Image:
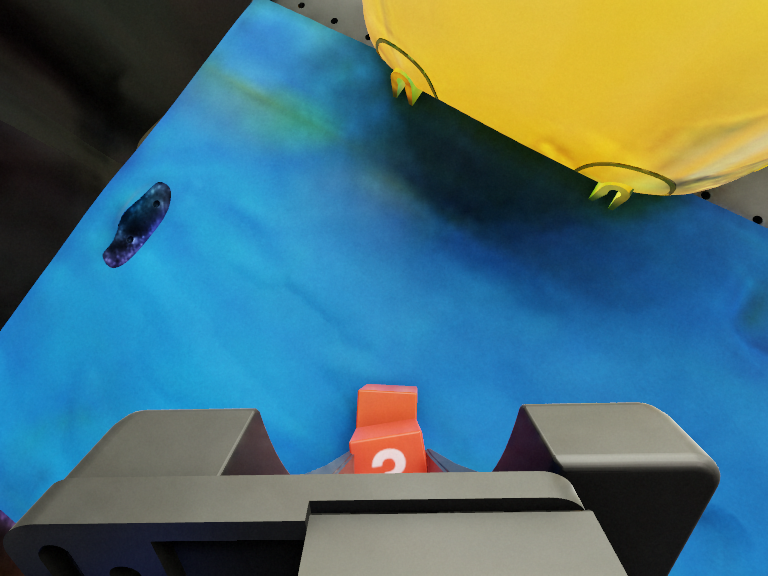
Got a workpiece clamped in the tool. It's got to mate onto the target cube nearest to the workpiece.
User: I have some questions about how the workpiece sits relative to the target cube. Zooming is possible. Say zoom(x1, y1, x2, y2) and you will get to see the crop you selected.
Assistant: zoom(290, 340, 490, 540)
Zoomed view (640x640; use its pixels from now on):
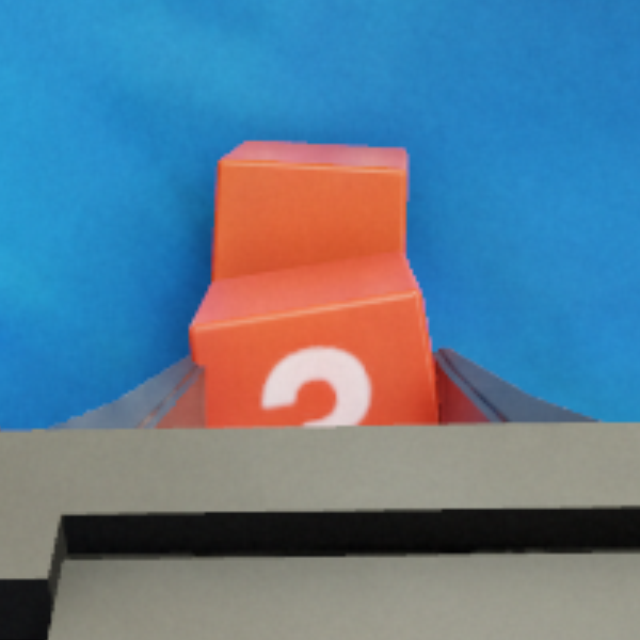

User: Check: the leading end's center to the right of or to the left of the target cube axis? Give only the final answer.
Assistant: right
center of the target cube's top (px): [307, 264]

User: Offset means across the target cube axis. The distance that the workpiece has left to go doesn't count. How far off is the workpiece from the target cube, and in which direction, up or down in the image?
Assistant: 14.3 mm down

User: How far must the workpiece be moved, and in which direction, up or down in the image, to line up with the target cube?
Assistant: 14.3 mm up
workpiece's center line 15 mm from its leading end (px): [322, 399]
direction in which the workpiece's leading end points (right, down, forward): [0.02, 0.20, 0.98]
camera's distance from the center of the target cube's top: 18.1 cm

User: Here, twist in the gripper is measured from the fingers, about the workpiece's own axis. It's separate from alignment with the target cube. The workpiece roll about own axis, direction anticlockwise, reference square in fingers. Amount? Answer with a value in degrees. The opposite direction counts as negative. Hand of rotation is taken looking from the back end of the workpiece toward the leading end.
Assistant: 7.9

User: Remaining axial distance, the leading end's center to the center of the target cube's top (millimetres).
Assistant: Can't tell exactly when looking along the axis: roughly 0 to 7 mm. A side view would settle it.
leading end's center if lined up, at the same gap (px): [306, 267]

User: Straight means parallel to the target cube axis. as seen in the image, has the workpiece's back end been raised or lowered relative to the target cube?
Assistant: it's been raised.

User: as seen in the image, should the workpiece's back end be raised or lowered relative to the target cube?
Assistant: it should be lowered.

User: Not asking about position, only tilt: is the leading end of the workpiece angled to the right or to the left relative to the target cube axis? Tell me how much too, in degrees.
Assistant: left, 4.5°

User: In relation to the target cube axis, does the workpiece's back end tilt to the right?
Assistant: yes
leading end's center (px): [322, 369]
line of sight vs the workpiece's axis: 14.3°

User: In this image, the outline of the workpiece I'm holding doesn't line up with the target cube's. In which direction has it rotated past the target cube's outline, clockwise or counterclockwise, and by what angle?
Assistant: Counterclockwise, 11.4°.

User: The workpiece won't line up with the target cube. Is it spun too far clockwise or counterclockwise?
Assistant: It's spun 11.4° too far counterclockwise.
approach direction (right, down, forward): [0.09, 0.17, 0.98]
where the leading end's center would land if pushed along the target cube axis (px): [323, 365]
